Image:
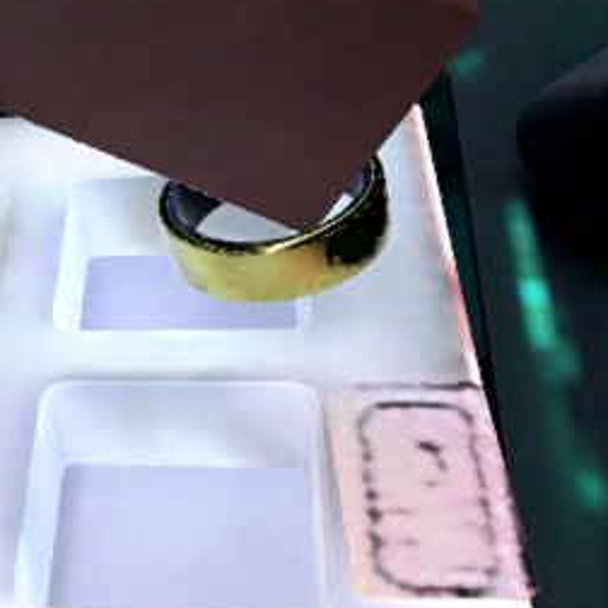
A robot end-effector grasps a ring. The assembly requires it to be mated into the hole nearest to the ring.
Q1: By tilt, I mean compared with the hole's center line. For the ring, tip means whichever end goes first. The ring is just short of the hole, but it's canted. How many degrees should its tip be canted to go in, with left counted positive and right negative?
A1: +9°
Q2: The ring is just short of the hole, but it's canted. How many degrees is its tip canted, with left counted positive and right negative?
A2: -9°
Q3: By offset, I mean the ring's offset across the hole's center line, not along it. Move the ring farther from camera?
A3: Yes
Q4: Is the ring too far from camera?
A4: No
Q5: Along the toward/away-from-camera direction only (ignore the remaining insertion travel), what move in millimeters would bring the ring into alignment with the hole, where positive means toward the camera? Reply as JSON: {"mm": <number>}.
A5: {"mm": -5}
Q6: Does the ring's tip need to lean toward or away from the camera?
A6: It needs to lean away from the camera.
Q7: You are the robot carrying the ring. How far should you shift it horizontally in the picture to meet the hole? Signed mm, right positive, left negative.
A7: -11 mm
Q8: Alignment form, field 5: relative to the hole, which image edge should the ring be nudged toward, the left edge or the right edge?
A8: Left edge
